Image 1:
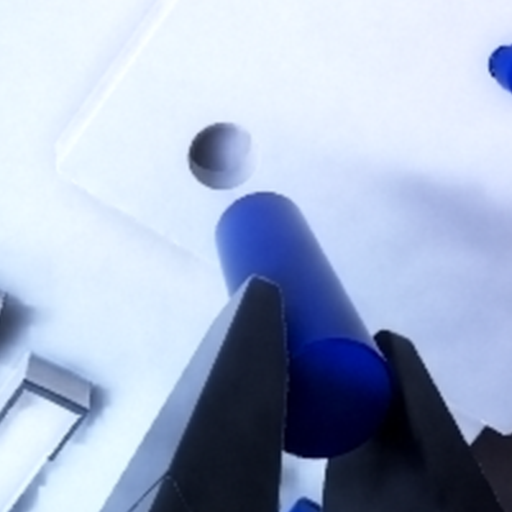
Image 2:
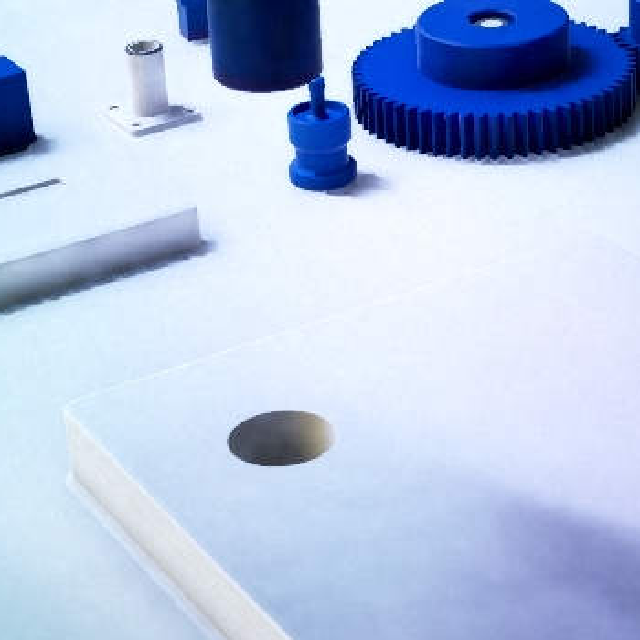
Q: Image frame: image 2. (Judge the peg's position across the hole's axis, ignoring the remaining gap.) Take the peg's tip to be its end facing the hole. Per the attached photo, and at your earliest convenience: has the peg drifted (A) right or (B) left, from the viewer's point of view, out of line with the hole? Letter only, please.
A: A
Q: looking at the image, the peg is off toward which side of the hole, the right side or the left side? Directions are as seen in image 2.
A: the right side
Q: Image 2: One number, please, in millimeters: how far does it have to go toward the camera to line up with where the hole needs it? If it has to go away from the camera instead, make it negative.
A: +4 mm
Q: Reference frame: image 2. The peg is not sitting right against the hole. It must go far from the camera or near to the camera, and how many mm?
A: Near to the camera, by 4 mm.
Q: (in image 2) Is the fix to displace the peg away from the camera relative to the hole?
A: No
